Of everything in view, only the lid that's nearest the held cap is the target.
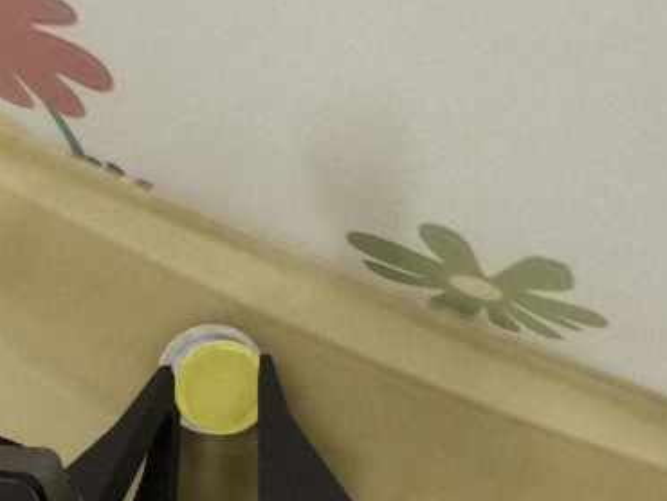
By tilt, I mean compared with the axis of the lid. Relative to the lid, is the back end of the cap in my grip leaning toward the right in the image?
No
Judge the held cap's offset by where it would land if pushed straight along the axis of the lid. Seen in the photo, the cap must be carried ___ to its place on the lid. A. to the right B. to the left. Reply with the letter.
B
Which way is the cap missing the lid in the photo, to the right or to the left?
It's missing it to the right.
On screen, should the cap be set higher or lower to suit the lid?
higher
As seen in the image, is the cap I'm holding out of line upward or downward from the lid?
downward
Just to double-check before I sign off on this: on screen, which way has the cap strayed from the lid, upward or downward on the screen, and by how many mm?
Downward, 6.5 mm
